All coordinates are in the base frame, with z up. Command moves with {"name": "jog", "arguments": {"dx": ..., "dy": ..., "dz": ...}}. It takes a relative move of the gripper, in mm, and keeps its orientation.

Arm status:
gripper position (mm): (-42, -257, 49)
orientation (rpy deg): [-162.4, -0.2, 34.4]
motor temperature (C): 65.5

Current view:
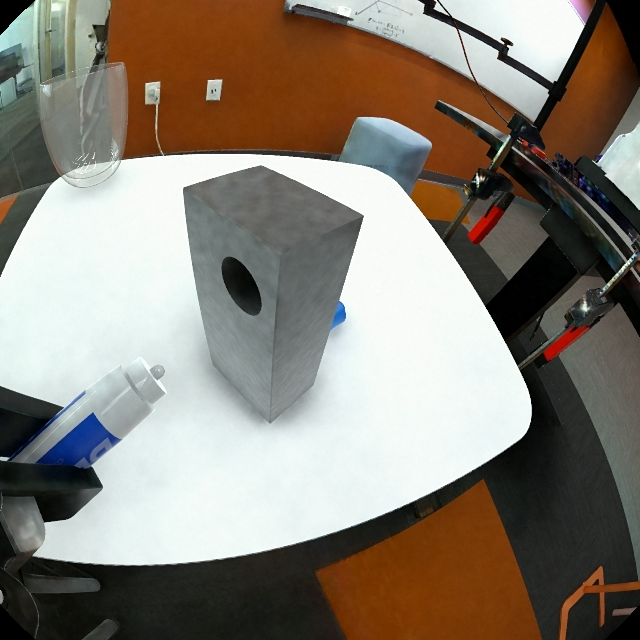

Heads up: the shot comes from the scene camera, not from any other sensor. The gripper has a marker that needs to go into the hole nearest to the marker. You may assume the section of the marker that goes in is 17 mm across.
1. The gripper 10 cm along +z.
{"name": "jog", "arguments": {"dx": 0, "dy": 0, "dz": 100}}

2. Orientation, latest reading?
[-162.4, -0.2, 34.4]
